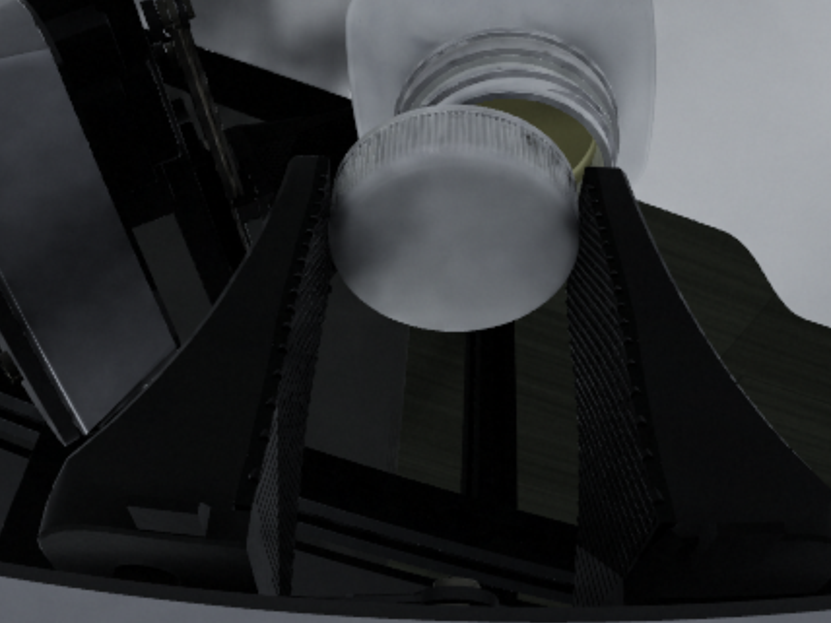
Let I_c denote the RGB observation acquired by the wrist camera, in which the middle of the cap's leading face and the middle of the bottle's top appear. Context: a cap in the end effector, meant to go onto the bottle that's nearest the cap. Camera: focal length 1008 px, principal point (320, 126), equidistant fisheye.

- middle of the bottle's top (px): (508, 182)
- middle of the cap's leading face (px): (454, 203)
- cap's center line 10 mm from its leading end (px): (454, 245)
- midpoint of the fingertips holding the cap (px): (454, 201)
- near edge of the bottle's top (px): (509, 90)
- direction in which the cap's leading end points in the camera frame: [0.11, -0.60, 0.79]
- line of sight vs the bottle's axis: 37 deg
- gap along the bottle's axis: 5 mm
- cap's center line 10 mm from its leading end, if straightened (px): (453, 242)
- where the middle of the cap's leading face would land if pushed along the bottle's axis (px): (455, 183)
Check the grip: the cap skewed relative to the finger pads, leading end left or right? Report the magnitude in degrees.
0 deg
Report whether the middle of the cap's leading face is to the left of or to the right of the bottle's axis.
left
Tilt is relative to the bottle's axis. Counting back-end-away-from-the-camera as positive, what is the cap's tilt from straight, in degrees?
3 degrees
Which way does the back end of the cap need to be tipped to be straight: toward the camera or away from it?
The back end needs to be tipped toward the camera.
